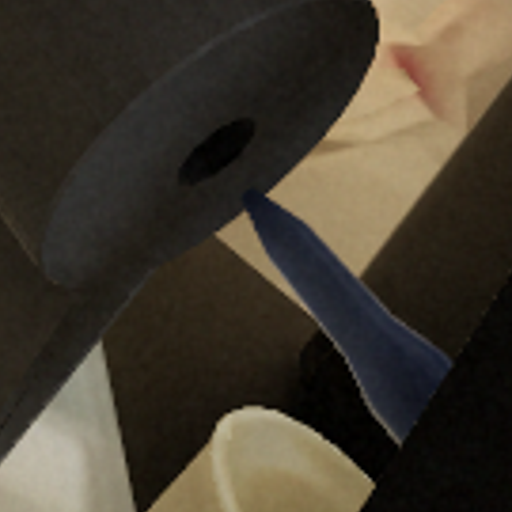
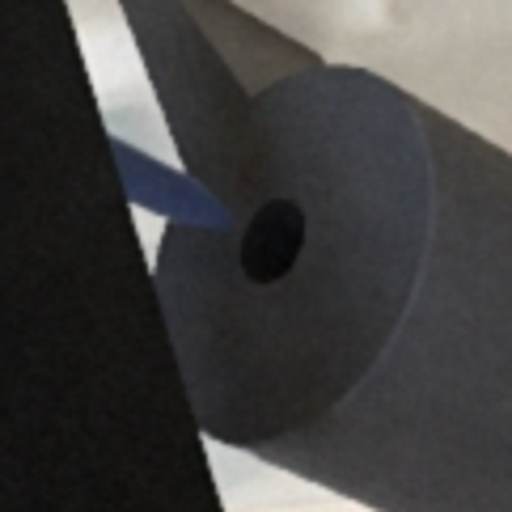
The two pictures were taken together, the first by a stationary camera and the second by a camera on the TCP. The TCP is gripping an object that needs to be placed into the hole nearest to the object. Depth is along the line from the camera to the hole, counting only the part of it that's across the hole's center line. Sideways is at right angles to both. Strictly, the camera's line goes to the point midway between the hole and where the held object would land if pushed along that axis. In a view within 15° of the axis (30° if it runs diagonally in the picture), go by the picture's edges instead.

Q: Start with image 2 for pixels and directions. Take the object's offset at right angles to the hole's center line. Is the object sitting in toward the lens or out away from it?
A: out
